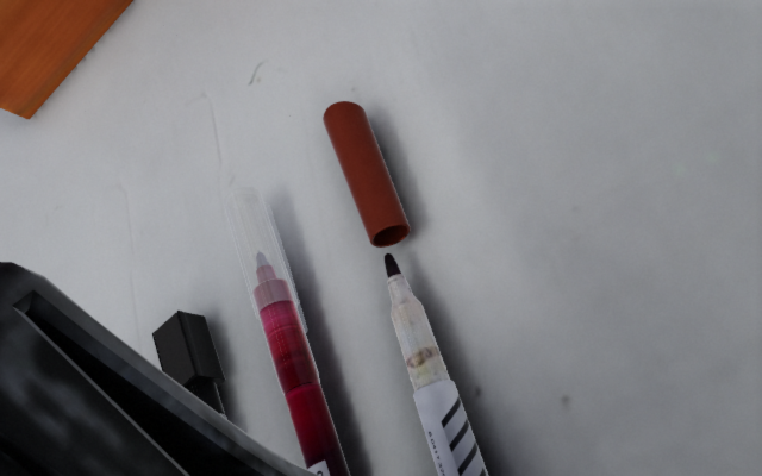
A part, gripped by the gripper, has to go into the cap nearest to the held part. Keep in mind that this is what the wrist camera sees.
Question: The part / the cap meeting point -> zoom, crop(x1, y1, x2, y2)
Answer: crop(300, 190, 450, 340)
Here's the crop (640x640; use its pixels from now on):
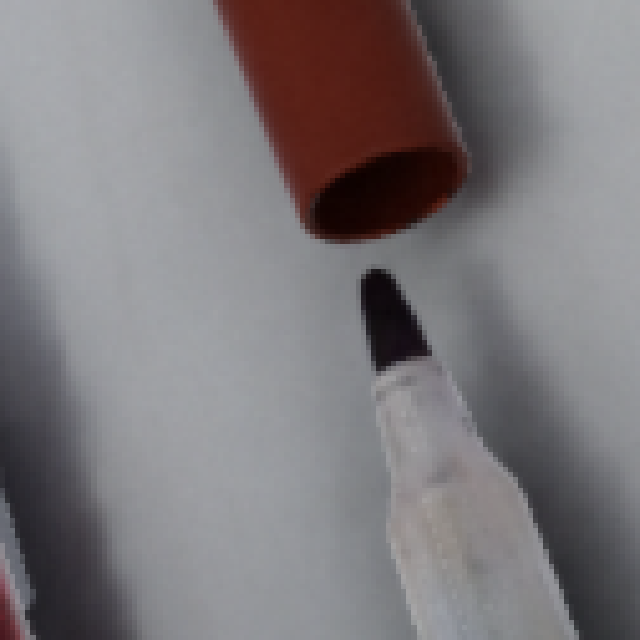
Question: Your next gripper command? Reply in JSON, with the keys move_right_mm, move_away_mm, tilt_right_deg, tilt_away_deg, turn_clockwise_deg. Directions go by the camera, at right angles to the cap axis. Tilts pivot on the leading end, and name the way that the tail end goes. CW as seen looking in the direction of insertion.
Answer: {"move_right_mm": 2.4, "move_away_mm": -1.6, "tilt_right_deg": 2, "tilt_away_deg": 0, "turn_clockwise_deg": 0}
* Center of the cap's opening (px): [386, 195]
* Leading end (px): [372, 271]
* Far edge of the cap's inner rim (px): [398, 228]
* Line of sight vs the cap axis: 62.9 degrees
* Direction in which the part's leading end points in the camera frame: [-0.29, -0.84, 0.46]
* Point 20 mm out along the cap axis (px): [501, 487]
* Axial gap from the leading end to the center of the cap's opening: 3.5 mm
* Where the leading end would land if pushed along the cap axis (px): [353, 222]
